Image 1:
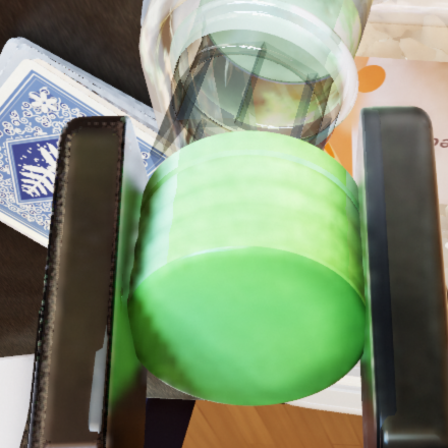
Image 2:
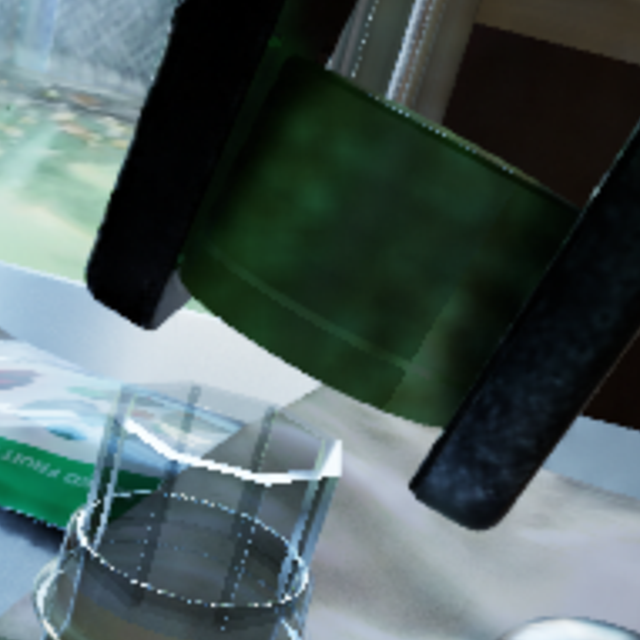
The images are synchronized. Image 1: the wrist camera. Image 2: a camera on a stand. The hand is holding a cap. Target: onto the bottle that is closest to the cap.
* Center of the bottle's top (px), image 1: [231, 174]
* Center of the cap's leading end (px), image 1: [253, 215]
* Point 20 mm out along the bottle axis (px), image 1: [187, 307]
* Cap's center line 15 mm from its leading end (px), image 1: [248, 315]
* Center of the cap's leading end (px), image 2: [319, 346]
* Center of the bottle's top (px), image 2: [227, 428]
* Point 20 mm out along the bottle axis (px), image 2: [297, 181]
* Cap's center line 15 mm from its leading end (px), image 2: [419, 167]
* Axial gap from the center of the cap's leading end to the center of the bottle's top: 8.1 mm
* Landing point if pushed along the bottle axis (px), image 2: [290, 438]
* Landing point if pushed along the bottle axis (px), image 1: [268, 164]

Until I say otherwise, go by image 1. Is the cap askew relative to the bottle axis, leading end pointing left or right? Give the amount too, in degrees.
Left, 9.2°

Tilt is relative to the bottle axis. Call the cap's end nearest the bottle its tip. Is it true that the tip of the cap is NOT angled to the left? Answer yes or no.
no

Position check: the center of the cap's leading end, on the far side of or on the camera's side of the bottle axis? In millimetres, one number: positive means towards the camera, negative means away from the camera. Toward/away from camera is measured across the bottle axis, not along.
3.9

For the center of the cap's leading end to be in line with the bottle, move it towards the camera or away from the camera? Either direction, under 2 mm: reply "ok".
Away

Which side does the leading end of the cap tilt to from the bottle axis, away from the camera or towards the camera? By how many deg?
Away, 9.6°

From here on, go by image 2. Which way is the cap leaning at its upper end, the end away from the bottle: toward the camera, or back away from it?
Back away from it
